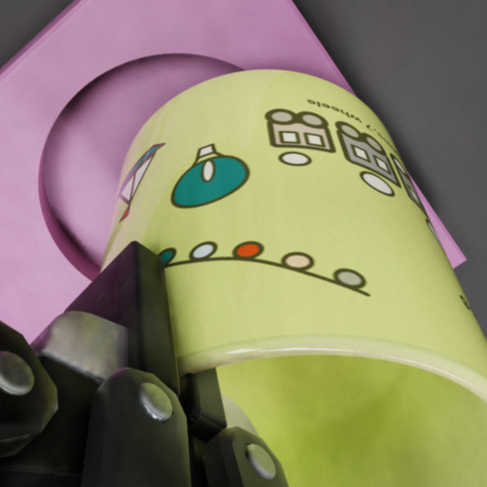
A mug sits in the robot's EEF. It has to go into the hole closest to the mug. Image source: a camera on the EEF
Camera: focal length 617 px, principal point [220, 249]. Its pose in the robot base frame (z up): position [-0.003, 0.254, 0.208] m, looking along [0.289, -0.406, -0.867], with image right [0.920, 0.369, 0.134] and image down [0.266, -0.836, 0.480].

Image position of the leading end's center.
[259, 198]
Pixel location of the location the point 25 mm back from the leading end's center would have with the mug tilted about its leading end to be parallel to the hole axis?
[276, 236]
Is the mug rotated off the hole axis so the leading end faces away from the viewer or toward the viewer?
toward
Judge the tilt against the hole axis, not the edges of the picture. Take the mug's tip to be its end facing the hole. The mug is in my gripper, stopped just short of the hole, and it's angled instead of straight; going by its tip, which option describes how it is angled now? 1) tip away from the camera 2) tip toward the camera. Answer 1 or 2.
2
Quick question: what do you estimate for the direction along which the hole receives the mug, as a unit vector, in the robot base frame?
[0.00, 0.00, -1.00]
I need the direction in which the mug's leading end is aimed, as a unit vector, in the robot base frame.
[0.04, 0.22, -0.97]
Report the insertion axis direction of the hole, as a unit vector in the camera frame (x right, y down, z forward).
[-0.13, -0.48, 0.87]
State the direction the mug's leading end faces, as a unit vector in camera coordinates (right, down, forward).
[-0.02, -0.64, 0.77]
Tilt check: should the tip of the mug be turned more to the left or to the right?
left
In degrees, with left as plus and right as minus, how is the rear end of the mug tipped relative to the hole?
+9.4°
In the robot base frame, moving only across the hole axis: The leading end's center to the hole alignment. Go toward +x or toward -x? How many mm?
21.6 mm -x
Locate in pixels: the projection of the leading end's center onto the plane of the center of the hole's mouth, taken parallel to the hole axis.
[252, 185]
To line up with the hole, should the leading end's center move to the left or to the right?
left
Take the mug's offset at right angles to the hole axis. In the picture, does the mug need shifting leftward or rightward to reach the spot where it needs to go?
It needs shifting leftward.
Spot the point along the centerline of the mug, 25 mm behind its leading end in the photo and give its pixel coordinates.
[265, 251]
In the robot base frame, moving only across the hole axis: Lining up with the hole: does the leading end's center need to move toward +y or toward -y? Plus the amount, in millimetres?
10.0 mm -y
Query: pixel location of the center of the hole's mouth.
[178, 192]
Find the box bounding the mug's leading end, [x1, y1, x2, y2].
[121, 67, 398, 296]
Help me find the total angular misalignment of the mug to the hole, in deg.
12.8
